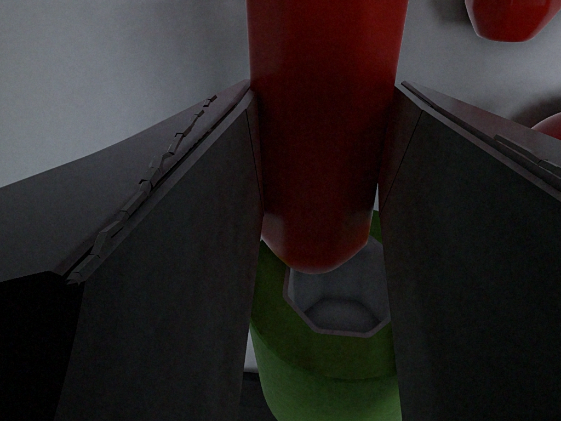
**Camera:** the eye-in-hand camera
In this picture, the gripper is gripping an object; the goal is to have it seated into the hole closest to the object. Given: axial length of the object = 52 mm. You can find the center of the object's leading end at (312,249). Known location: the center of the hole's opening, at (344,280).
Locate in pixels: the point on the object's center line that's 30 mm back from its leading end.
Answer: (321,89)
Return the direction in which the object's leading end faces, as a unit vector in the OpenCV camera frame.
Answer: [0.01, 0.73, 0.68]
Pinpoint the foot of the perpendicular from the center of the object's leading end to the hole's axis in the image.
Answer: (344,277)
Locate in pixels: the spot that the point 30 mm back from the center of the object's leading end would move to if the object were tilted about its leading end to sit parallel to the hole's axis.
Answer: (312,103)
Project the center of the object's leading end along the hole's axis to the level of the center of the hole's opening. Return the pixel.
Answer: (312,251)
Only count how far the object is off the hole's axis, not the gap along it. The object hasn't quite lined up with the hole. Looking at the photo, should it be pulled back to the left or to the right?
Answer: It should be pulled back to the right.
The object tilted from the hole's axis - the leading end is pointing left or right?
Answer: left
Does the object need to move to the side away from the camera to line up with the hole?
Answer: No
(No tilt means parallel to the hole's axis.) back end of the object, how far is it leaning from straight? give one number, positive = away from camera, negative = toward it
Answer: +6°
